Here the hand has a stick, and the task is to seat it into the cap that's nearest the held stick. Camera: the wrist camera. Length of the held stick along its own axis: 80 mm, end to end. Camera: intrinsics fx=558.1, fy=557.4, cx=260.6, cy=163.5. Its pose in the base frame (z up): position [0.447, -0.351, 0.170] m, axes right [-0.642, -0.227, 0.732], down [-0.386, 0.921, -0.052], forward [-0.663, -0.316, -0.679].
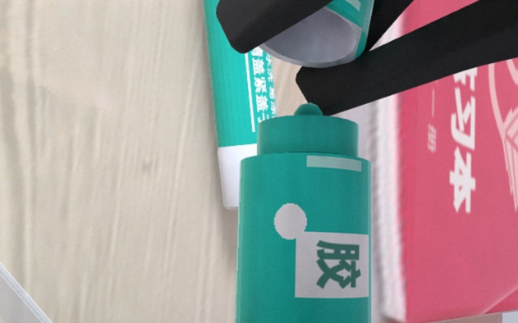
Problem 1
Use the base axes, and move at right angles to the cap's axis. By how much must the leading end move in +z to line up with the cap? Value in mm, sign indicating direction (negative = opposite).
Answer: -2.9
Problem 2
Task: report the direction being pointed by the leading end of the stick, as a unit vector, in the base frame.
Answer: [0.26, -0.96, -0.04]
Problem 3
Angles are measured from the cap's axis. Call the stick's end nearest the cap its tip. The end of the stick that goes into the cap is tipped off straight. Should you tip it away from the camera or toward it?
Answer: away
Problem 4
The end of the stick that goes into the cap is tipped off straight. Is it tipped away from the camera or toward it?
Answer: toward
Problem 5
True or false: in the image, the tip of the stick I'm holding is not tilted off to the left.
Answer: False
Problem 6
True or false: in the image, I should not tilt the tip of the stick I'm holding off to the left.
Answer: True
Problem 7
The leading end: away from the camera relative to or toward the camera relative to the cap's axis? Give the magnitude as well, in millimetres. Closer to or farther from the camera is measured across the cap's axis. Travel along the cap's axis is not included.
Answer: Toward, 0.4 mm
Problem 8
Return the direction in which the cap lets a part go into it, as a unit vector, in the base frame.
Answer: [0.00, -1.00, -0.02]
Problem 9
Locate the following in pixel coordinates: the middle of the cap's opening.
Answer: [304, 35]
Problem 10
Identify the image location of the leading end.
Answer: [308, 103]
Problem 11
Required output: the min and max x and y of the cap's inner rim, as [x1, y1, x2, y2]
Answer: [254, 2, 355, 62]
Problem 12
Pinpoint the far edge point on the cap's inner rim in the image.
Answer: [299, 61]
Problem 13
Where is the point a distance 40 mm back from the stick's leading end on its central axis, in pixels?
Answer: [305, 312]
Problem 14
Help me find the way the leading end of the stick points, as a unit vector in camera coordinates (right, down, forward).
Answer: [0.02, -0.99, 0.16]
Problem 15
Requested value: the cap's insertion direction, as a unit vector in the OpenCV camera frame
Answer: [0.22, -0.92, 0.33]
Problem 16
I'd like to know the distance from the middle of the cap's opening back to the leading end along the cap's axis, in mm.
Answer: 15.2 mm
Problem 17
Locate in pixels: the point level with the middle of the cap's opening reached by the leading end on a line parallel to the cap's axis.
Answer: [321, 37]
